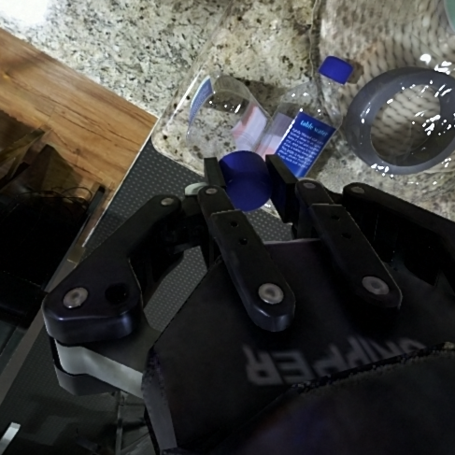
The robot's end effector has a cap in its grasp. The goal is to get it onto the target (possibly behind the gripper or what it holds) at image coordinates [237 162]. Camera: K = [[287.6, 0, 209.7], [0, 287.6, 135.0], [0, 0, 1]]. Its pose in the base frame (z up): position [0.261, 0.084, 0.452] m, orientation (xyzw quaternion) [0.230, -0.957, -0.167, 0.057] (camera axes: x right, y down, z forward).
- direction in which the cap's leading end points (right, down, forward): [-0.10, -0.55, 0.83]
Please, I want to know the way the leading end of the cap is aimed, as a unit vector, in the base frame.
[0.17, -0.17, -0.97]
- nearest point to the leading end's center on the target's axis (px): [239, 171]
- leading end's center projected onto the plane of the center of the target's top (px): [237, 162]
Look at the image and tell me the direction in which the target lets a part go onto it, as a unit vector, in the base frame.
[0.00, 0.00, -1.00]
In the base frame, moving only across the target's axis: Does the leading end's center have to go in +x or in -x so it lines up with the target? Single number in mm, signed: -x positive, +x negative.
-0.1
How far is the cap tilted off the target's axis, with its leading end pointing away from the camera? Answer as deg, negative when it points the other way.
-14
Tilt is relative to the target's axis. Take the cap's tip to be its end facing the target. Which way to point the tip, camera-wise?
Away from the camera.
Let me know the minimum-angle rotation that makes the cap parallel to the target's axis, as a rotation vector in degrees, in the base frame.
[10, 10, 0]
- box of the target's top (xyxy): [217, 143, 257, 179]
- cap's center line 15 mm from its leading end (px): [244, 189]
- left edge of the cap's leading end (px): [214, 178]
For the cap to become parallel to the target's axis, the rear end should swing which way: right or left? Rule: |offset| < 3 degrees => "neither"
neither
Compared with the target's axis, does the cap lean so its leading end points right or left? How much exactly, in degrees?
0 degrees
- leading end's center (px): [239, 171]
